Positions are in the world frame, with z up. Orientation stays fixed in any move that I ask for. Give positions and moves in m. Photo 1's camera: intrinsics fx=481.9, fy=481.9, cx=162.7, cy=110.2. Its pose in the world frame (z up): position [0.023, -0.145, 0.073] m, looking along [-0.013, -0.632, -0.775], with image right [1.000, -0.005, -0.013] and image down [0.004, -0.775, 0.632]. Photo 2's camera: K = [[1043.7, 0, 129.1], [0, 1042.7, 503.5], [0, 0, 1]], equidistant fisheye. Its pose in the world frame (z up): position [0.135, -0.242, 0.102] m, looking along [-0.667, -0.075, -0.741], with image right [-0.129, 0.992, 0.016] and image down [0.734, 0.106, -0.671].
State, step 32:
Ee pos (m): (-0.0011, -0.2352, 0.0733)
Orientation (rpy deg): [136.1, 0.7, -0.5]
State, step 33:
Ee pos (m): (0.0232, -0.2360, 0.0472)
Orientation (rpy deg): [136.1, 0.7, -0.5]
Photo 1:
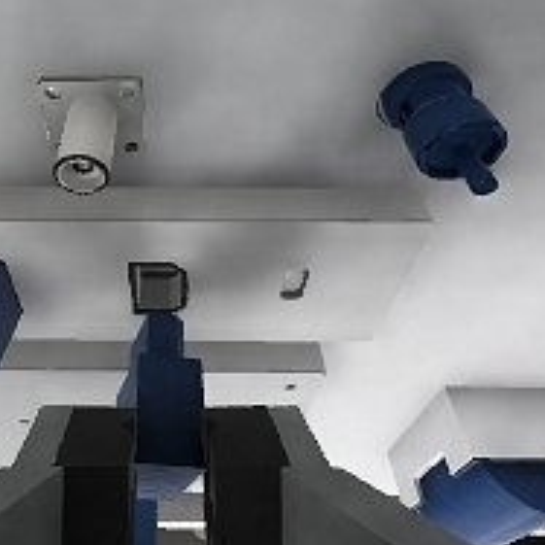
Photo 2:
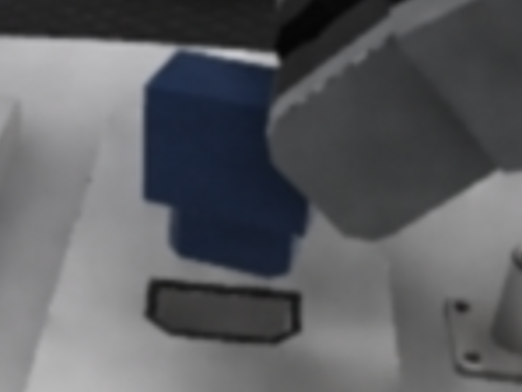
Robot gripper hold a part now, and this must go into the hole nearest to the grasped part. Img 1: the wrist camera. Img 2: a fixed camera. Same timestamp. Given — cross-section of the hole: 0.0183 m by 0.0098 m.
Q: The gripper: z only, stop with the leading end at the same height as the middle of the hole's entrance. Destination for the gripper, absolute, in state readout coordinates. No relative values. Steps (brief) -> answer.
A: Now at (0.0232, -0.2360, 0.0472)
Move by (0.0000, 0.0000, -0.0097)
x: 0.0232 + 0.0000 = 0.0232
y: -0.2360 + 0.0000 = -0.2360
z: 0.0472 - 0.0097 = 0.0375
Answer: (0.0232, -0.2360, 0.0375)

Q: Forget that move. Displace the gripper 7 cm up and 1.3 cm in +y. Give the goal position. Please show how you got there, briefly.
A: Now at (0.0232, -0.2360, 0.0472)
Move by (0.0000, 0.0130, 0.0700)
x: 0.0232 + 0.0000 = 0.0232
y: -0.2360 + 0.0130 = -0.2230
z: 0.0472 + 0.0700 = 0.1172
Answer: (0.0232, -0.2230, 0.1172)

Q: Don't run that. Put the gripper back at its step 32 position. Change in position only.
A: (-0.0243, 0.0008, 0.0261)
